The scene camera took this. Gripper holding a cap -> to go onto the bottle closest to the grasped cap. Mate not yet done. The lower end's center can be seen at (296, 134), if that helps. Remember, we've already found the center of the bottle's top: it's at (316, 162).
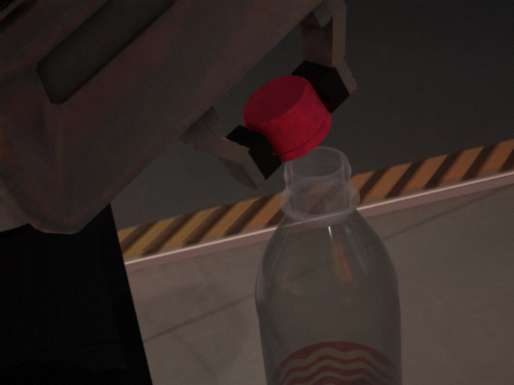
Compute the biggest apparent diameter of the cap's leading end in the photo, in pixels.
78 px
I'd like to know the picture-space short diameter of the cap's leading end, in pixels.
42 px
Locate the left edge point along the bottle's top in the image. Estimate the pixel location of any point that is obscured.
(284, 165)
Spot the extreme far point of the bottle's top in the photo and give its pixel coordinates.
(314, 146)
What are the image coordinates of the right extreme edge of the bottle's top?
(348, 159)
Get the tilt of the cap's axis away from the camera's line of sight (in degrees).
57°
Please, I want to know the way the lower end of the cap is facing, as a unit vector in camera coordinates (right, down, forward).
[0.47, 0.68, 0.56]
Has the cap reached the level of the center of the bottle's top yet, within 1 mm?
no
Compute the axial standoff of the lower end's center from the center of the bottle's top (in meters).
0.011 m
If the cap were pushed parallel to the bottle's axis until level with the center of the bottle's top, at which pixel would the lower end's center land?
(298, 158)
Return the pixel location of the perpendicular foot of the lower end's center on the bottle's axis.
(314, 138)
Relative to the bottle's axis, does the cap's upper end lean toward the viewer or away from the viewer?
toward
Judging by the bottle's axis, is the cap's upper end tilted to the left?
yes
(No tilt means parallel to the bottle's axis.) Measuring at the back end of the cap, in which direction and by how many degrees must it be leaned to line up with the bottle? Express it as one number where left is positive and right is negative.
-22°
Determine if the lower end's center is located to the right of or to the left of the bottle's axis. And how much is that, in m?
left, 0.007 m
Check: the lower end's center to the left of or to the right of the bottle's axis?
left
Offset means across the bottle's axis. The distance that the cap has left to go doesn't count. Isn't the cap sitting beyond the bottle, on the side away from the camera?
Yes
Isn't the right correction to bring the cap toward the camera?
Yes
